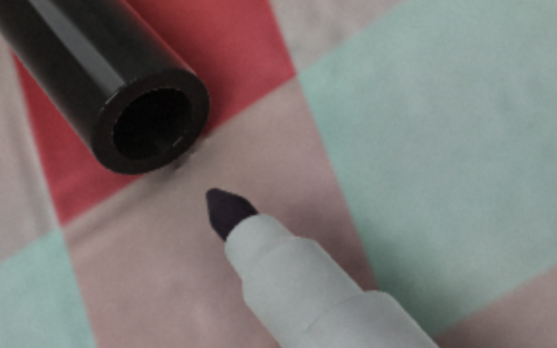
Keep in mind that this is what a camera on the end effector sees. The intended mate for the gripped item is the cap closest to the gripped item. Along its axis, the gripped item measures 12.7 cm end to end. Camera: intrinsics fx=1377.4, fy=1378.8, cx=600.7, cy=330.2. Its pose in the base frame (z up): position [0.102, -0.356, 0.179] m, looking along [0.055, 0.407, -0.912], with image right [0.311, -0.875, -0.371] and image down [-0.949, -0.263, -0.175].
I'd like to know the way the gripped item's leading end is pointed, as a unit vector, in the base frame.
[0.44, 0.90, 0.02]
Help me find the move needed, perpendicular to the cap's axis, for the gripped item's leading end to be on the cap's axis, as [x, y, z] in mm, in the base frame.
[-1.3, 0.7, -5.1]
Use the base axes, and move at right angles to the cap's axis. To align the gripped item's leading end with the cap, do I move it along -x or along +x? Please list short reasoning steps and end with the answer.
Move right ≈ 0.1 mm, along [0.85, -0.43, -0.30]
Move farther from the camera ≈ 5.4 mm, along [-0.27, 0.13, -0.95]
x: 0.1 × 0.85 + 5.4 × -0.27 = -1.4 mm
Answer: -x
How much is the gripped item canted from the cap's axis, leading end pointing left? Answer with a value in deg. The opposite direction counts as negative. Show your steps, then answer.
Leading end at (210, 192)
20 mm back along its center line: (308, 302)
If it were straight, that would be at (306, 303)
The difference has a component of 1.9 px right
At about 9.05 px/mm, that's 1.9 / 9.05 = 0.2 mm
Its back end leans asin(0.2 / 20) = 1° that way, so its leading end points left
Answer: 1
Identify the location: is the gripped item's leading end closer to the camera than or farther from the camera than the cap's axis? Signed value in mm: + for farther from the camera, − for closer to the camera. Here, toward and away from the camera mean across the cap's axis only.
-5.4
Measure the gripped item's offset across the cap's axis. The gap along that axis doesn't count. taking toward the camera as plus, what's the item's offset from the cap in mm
+5.4 mm
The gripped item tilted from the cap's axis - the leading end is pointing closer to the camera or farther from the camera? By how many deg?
closer, 1°
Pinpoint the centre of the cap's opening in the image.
(153, 124)
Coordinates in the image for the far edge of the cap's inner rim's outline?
(172, 146)
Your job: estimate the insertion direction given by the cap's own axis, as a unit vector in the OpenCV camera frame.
[-0.64, -0.66, 0.39]
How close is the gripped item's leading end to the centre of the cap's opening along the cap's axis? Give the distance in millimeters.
17.7 mm
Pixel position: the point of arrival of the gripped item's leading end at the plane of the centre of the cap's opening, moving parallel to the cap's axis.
(133, 102)
